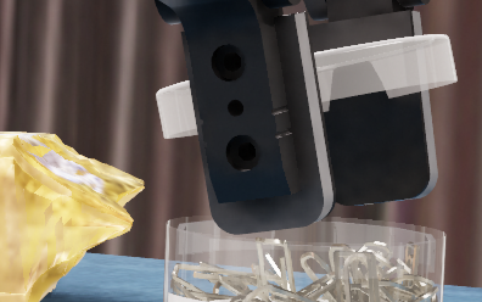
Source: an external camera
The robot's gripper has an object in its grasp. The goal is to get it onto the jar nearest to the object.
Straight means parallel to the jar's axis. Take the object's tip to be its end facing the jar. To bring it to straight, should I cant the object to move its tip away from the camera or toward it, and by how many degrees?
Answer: Tip away from the camera, 5°
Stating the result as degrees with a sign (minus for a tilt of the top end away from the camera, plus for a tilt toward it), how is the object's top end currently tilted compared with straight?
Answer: -5°
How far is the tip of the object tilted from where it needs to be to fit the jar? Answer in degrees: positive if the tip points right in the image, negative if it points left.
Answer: +14°
